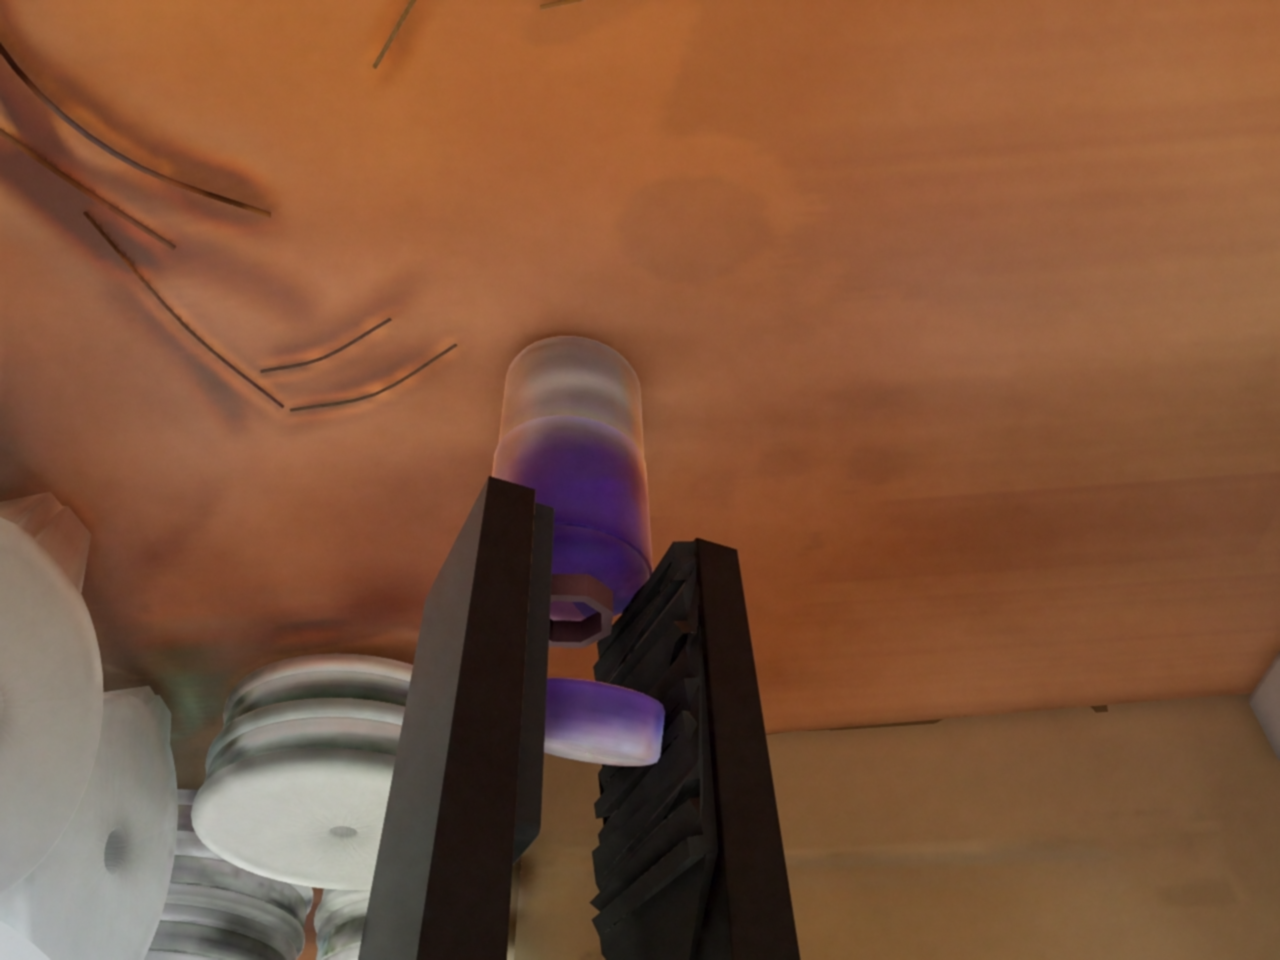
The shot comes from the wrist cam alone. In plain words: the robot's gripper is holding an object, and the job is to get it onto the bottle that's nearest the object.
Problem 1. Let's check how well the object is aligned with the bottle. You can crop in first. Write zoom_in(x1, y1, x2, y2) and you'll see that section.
zoom_in(410, 380, 840, 810)
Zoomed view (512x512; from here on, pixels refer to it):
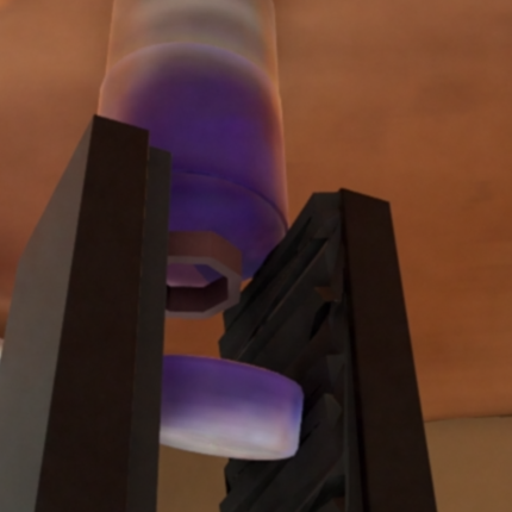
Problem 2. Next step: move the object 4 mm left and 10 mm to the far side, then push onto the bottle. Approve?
Not yet. Swing the object's tail end 8 degrees right and 19 degrees to the near side, pivoting on its leading end. Then make that move, and guide it straight on.
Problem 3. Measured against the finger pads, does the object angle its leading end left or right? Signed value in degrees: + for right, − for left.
0
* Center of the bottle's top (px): [187, 288]
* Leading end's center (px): [221, 374]
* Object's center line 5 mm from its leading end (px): [214, 422]
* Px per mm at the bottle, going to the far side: 4.9
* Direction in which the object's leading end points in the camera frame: [0.13, -0.90, 0.41]
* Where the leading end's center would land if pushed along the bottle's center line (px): [221, 237]
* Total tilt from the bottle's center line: 21 degrees
